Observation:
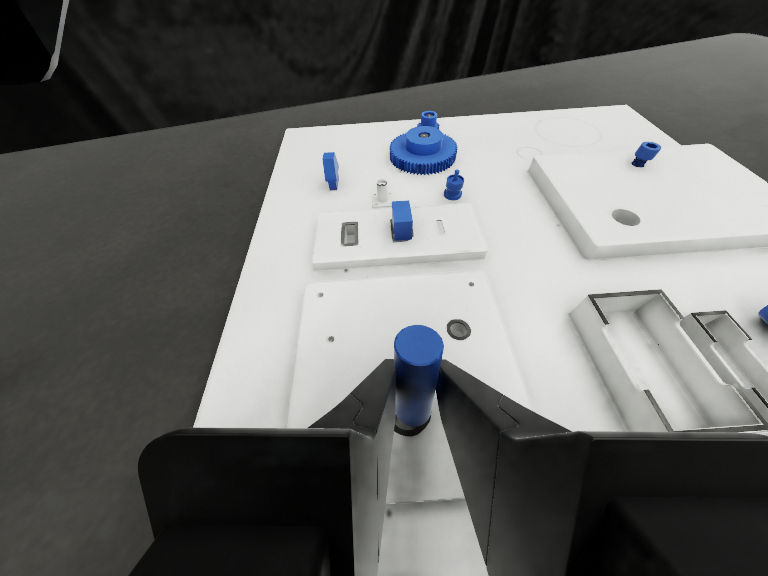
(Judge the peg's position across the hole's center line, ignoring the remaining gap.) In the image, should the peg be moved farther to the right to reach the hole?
No
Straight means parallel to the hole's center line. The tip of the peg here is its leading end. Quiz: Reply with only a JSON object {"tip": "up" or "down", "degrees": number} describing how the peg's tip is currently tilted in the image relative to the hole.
{"tip": "down", "degrees": 12}
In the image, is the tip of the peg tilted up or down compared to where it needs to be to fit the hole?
down
